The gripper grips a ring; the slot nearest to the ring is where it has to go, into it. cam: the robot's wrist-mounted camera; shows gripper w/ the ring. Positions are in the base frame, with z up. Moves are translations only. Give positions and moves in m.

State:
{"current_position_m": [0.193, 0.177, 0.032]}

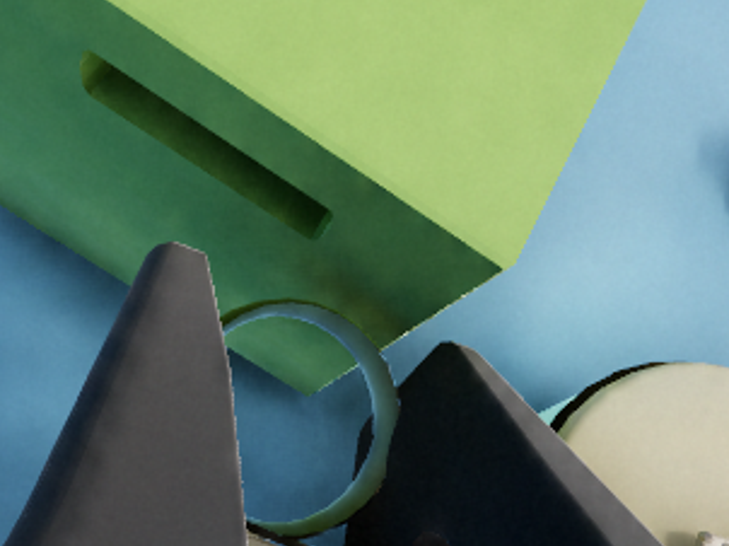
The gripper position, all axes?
[0.193, 0.177, 0.032]
